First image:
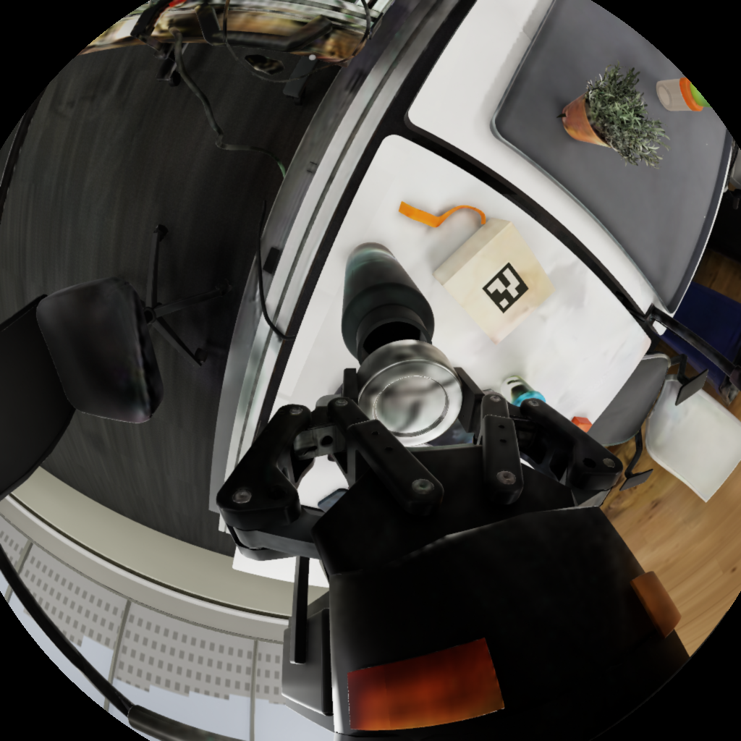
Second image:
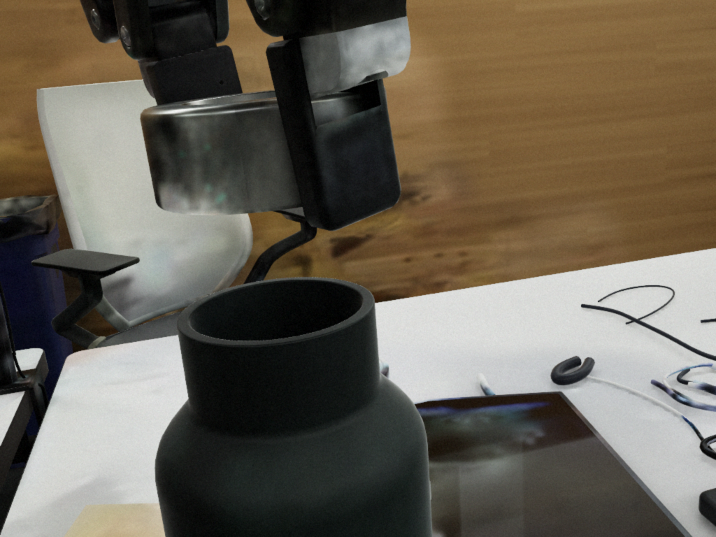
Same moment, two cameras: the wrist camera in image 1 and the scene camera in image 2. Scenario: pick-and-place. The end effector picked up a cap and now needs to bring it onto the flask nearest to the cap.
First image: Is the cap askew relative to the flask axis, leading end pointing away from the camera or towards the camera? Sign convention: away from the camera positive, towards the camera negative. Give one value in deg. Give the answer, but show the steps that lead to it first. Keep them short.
Leading end at [404, 384]
20 mm back along its center line: [411, 406]
If it were straight, that would be at [410, 407]
The difference has a component of 0.6 px towards the camera
At about 1.49 px/mm, that's 0.6 / 1.49 = 0.4 mm
Its rear end leans asin(0.4 / 20) = 1° that way, so its leading end points away from the camera
=> 1
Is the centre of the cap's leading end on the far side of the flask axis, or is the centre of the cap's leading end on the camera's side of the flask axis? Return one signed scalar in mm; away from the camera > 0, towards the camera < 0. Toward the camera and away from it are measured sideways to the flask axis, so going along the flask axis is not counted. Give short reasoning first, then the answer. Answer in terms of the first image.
The first image: leading end at [404, 384], flask at [395, 352]
The second image: leading end at [276, 187], flask at [276, 306]
Let g be the gap along the axis, d the offset away from the first image's camera, and s the offset to the right in the first image
s ≈ 0.3 mm
In the first image it looks 18.8 mm out along the axis: 0.5 g + 0.87 d = 18.8
In the second image it looks 28.5 mm out along the axis: 0.94 g + 0.24 d + 0.23 s = 28.5
Solving: g = 29.0 mm, d = 5.0 mm
=> 5.0
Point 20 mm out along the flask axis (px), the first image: [400, 369]
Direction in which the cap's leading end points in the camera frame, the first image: [-0.07, -0.51, 0.86]
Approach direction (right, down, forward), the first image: [-0.06, -0.53, 0.85]
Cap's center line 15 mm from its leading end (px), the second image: [268, 124]
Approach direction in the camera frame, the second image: [0.08, 0.95, 0.29]
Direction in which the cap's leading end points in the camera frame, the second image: [0.10, 0.95, 0.29]
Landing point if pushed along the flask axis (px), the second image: [289, 299]
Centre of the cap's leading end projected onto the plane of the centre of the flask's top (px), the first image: [397, 359]
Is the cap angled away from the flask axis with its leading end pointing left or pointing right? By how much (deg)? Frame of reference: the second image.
2 degrees right
